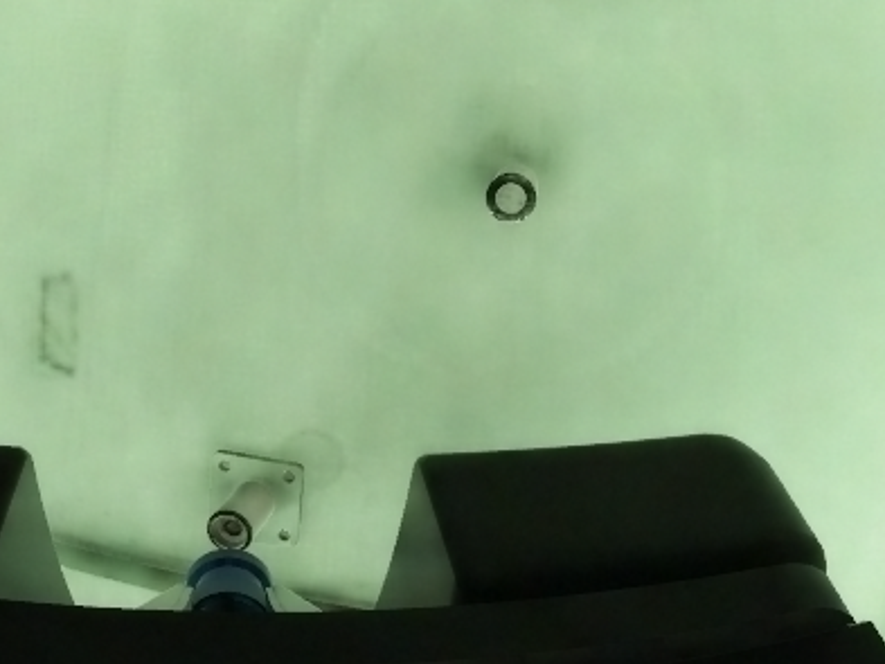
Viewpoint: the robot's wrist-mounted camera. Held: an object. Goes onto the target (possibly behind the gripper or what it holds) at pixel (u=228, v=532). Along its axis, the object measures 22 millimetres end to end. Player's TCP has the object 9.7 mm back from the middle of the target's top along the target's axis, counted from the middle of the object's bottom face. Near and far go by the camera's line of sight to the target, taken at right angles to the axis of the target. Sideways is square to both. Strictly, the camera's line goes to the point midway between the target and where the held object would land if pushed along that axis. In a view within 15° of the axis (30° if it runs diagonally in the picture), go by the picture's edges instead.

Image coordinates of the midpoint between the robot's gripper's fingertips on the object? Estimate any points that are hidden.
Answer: (224, 606)
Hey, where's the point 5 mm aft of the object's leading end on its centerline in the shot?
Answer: (229, 598)
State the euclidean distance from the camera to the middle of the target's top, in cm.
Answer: 18.1 cm
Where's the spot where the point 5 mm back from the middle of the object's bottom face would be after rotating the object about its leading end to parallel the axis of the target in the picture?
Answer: (219, 597)
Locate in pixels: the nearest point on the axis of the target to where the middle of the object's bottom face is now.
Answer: (210, 556)
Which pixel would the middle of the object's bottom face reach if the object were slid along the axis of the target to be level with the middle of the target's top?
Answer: (247, 559)
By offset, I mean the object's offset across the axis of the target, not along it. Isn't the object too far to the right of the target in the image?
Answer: Yes
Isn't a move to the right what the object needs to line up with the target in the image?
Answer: No
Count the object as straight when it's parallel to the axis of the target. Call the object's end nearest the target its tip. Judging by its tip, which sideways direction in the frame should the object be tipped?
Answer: Right
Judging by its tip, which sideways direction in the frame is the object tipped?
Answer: Left
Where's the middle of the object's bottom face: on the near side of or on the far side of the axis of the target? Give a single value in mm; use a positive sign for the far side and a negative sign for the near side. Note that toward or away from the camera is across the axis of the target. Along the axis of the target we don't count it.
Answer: 2.4
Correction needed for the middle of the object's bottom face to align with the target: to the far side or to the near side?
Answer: Near side
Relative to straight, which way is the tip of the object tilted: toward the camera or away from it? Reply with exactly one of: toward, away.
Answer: away
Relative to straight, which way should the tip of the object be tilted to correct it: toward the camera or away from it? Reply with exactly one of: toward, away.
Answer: toward
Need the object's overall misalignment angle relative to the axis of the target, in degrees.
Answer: 18 degrees
